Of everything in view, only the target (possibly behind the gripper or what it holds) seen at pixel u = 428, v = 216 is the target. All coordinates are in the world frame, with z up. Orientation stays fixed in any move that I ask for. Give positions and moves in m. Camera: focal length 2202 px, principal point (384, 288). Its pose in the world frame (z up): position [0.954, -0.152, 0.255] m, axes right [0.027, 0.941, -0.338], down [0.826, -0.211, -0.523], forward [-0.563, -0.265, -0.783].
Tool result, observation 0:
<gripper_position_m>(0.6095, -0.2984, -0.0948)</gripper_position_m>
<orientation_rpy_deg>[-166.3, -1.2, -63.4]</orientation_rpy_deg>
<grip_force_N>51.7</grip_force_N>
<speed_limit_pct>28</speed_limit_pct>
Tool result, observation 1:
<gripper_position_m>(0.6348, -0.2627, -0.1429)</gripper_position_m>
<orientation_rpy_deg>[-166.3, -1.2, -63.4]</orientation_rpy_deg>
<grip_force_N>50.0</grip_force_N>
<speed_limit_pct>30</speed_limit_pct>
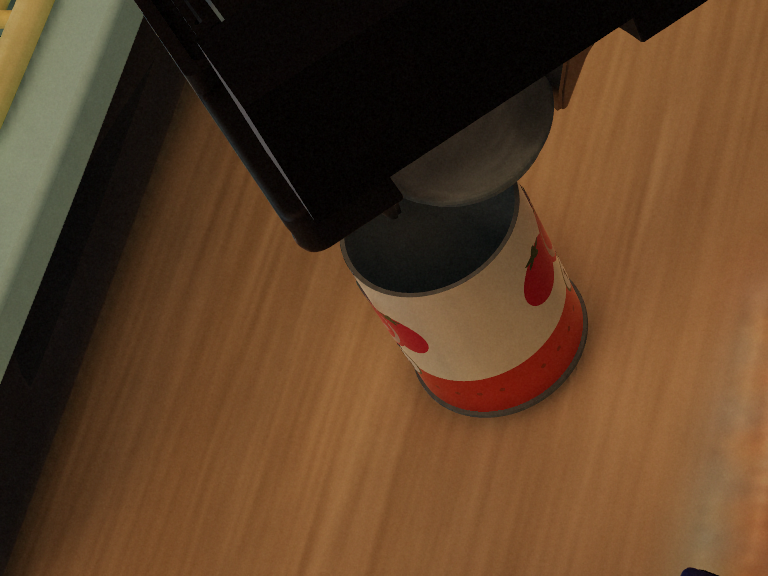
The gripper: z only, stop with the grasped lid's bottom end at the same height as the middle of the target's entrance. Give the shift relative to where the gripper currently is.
(0.0000, 0.0000, -0.0077)
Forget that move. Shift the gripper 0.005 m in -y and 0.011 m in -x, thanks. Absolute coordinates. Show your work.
Now at (0.6348, -0.2627, -0.1429)
Move by (-0.0110, -0.0050, 0.0000)
x: 0.6348 - 0.0110 = 0.6238
y: -0.2627 - 0.0050 = -0.2677
z: -0.1429 + 0.0000 = -0.1429
Final answer: (0.6238, -0.2677, -0.1429)
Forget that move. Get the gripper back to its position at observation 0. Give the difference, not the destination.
(-0.0253, -0.0357, 0.0481)
